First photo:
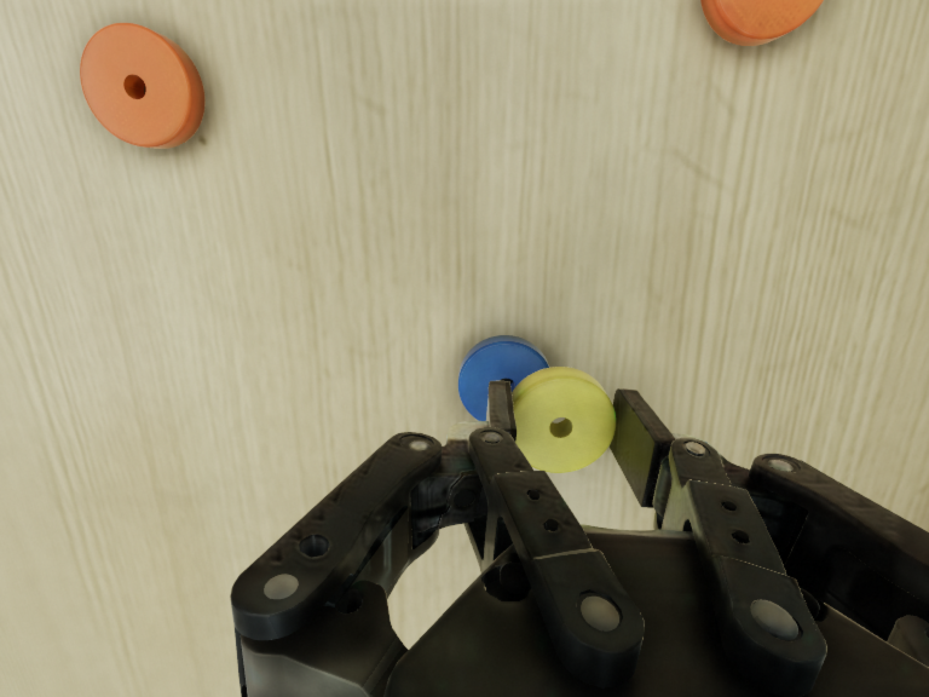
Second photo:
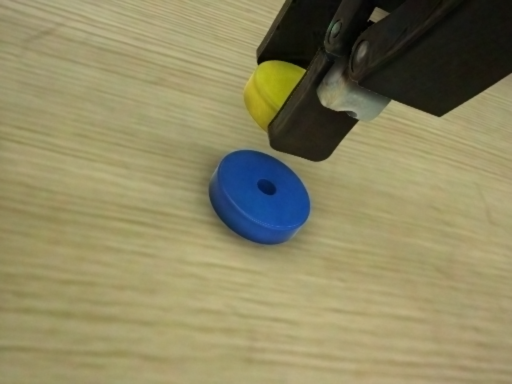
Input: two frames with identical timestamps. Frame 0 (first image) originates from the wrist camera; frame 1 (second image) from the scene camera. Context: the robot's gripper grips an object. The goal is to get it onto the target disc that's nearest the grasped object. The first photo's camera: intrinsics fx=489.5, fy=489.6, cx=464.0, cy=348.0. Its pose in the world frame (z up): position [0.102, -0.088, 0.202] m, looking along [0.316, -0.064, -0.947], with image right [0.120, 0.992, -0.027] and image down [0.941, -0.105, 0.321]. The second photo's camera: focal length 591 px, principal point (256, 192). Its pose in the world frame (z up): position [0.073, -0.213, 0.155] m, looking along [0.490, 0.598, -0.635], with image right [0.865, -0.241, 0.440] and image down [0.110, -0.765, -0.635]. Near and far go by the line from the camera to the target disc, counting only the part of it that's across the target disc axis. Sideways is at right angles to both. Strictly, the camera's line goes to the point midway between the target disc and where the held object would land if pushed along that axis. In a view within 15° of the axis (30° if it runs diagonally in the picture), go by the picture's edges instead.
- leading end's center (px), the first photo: (556, 413)
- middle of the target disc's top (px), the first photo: (505, 386)
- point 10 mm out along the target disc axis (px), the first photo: (507, 397)
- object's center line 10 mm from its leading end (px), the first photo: (561, 427)
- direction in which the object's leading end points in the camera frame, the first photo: [0.01, -0.34, 0.94]
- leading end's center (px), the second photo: (288, 115)
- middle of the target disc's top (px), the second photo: (266, 186)
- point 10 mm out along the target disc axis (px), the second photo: (279, 168)
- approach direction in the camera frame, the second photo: [-0.44, 0.64, 0.63]
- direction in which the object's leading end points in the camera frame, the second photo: [-0.46, 0.64, 0.62]
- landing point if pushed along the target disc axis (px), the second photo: (263, 153)
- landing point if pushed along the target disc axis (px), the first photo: (548, 390)
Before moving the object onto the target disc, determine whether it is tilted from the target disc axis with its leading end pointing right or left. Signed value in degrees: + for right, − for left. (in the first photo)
0
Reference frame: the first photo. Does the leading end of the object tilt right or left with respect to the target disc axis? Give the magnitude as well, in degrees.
0 degrees
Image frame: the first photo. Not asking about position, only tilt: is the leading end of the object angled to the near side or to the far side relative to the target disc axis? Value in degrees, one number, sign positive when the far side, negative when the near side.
-2
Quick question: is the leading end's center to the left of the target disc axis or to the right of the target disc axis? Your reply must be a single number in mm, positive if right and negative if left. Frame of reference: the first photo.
16.1
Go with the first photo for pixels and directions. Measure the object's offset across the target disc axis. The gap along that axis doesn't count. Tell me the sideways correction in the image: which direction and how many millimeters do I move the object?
Left, 16.1 mm
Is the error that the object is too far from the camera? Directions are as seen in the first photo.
Yes
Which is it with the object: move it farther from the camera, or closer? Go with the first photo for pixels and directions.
Move it closer to the camera, 5.7 mm.
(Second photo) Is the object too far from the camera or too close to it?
Too far from the camera, by 15.2 mm.
